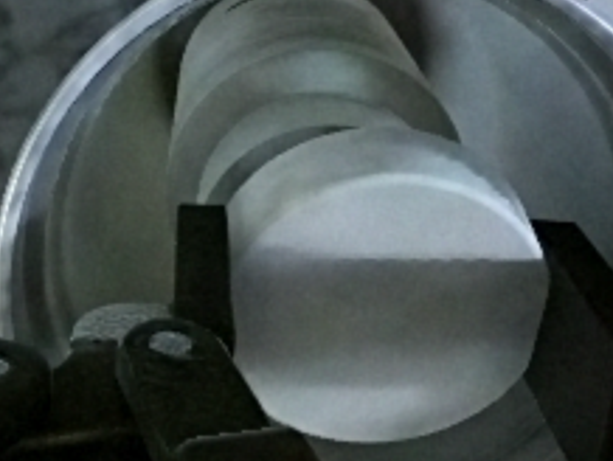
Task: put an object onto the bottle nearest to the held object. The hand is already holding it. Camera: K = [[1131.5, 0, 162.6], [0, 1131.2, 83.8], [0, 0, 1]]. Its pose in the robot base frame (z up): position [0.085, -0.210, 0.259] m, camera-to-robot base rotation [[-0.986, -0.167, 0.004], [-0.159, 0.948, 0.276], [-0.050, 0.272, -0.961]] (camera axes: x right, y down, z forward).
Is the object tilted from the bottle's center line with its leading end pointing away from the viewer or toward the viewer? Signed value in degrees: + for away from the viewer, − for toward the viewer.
-12
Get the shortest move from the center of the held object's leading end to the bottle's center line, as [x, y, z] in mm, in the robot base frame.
[5.1, 1.8, 0.0]
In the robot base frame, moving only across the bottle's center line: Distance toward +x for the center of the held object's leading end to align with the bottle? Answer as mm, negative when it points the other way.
5.1
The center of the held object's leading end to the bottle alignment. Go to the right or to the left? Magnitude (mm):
5.4 mm left
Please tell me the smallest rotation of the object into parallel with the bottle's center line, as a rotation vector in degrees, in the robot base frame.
[11, 4, 0]
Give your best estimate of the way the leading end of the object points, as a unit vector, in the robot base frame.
[0.07, -0.19, -0.98]
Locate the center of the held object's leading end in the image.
(367, 263)
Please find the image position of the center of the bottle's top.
(327, 251)
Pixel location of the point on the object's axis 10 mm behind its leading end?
(378, 306)
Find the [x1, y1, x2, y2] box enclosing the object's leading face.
[207, 125, 529, 385]
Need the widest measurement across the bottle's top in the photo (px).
270
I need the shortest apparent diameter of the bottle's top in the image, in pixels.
244
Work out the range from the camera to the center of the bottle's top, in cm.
17.6 cm
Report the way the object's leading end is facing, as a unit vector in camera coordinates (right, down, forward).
[0.01, -0.46, 0.89]
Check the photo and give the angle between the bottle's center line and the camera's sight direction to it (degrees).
25
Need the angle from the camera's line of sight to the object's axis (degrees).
38
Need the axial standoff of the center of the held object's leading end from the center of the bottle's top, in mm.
6.0
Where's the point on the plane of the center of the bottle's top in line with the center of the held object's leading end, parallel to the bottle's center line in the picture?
(362, 247)
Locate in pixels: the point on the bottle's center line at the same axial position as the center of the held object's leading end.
(331, 268)
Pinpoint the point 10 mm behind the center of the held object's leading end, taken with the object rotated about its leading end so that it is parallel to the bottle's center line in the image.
(376, 294)
